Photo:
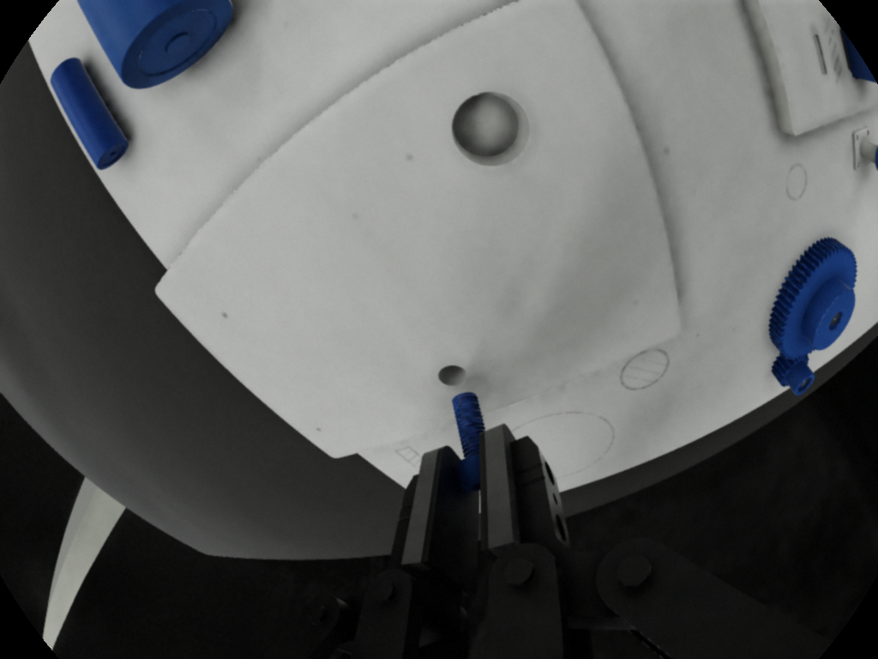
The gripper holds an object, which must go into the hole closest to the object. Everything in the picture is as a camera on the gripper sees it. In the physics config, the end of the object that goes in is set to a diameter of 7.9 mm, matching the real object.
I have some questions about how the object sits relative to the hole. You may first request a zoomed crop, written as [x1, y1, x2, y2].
[360, 350, 500, 490]
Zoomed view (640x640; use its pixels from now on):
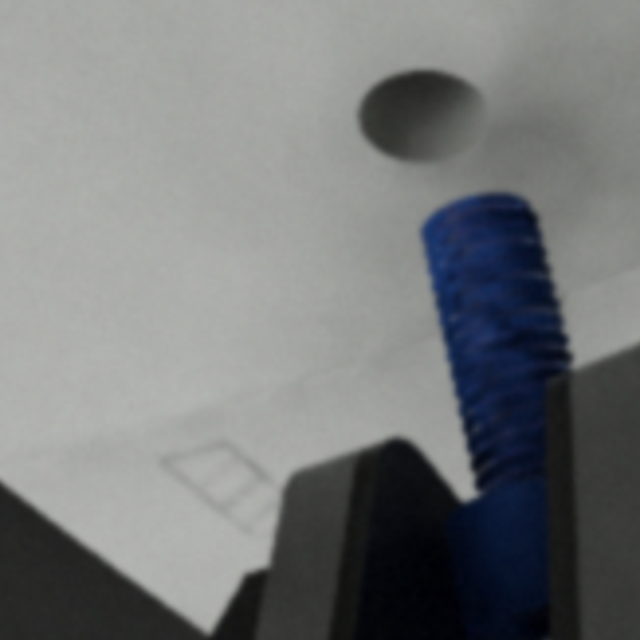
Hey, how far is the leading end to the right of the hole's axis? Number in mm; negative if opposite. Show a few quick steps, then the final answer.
Leading end at (478, 221), hole at (424, 119)
Gap along the axis ≈ 7.9 mm
Pushed straight in, it lands at (477, 137)
Its miss has a component of 52.7 px right
Scale that way ≈ 14.26 px/mm
Offset = 52.7 / 14.26 = 3.7 mm
=> 3.7
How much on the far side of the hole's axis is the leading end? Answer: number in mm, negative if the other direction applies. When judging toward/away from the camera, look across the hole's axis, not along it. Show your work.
Leading end at (478, 221), hole at (424, 119)
Gap along the axis ≈ 7.9 mm
Pushed straight in, it lands at (477, 137)
Its miss has a component of 18.6 px to the far side
Scale that way ≈ 10.02 px/mm
Offset = 18.6 / 10.02 = 1.9 mm
=> 1.9
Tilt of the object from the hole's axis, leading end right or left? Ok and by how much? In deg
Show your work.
Leading end at (478, 221)
20 mm back along its center line: (542, 501)
If it were straight, that would be at (481, 473)
The difference has a component of 64.4 px right
At about 16.65 px/mm, that's 64.4 / 16.65 = 3.9 mm
Its rear end leans asin(3.9 / 20) = 11° that way, so its leading end points left
=> 11° left
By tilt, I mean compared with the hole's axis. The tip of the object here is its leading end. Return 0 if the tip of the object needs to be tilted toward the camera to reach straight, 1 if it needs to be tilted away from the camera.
1
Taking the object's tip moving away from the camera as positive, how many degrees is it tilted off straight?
-15°
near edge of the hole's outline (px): (423, 72)
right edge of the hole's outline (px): (489, 119)
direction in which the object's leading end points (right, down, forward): [-0.16, -0.77, 0.61]
